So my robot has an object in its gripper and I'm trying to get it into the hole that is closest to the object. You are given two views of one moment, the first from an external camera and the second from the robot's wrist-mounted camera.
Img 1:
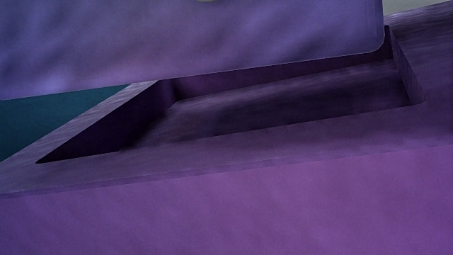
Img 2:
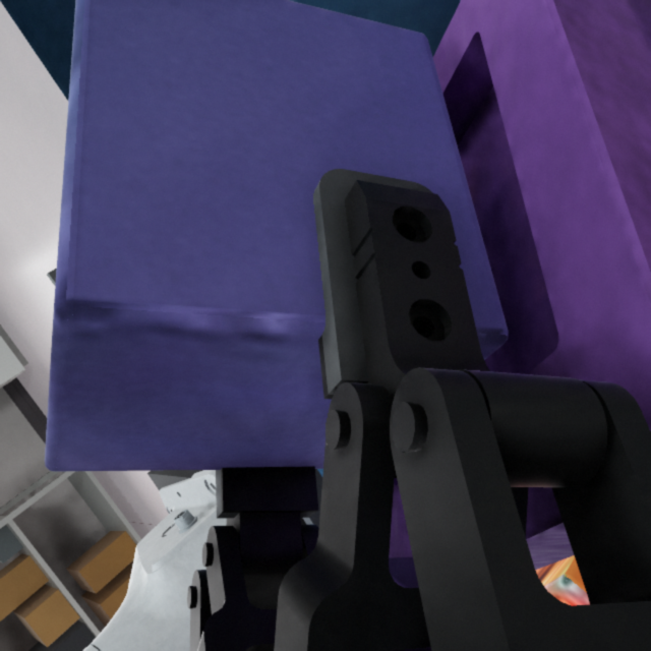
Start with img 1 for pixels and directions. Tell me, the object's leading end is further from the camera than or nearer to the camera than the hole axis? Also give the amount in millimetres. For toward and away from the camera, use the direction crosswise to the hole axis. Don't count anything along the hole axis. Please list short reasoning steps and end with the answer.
Img 1: leading end at (219, 53), hole at (242, 81)
Img 2: leading end at (389, 268), hole at (432, 274)
Let g be the gap along the axis, d the offset away from img 1's camera, and s the offset to the right in img 1
s ≈ -3.8 mm
In img 1 it looks 8.0 mm out along the axis: 0.98 g + 0.22 d = 8.0
In img 2 it looks -0.2 mm across the axis (down is positive): -0.82 d + 0.57 s = -0.2
Solving: g = 8.7 mm, d = -2.4 mm
Answer: 2.4 mm nearer
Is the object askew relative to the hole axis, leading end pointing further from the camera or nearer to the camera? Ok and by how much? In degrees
3 degrees nearer
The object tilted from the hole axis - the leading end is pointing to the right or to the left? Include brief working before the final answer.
Leading end at (219, 53)
10 mm back along its center line: (211, 11)
If it were straight, that would be at (207, 12)
The difference has a component of 4.1 px to the right
At about 4.25 px/mm, that's 4.1 / 4.25 = 1.0 mm
Its back end leans asin(1.0 / 10) = 6° that way, so its leading end points to the left
Answer: left
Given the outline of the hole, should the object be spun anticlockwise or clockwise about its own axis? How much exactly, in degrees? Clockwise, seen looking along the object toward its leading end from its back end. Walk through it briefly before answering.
Across its leading end, its midline runs from (96, 71) to (378, 30)
Matched to the hole, that would run from (94, 72) to (378, 29)
So it's rolled about 1° clockwise
Answer: 1 degree anticlockwise
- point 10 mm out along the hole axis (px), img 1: (232, 43)
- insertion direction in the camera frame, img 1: [0.26, 0.91, 0.31]
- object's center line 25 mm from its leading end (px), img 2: (285, 257)
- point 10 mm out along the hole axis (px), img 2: (391, 269)
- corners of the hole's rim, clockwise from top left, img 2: (478, 27), (561, 345), (393, 487), (366, 237)
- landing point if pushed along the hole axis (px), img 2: (425, 272)
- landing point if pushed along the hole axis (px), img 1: (228, 87)
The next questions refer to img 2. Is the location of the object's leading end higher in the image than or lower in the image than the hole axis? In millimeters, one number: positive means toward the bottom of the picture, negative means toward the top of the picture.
-0.2
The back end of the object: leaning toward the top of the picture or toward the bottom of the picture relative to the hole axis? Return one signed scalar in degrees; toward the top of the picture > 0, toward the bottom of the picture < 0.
-1
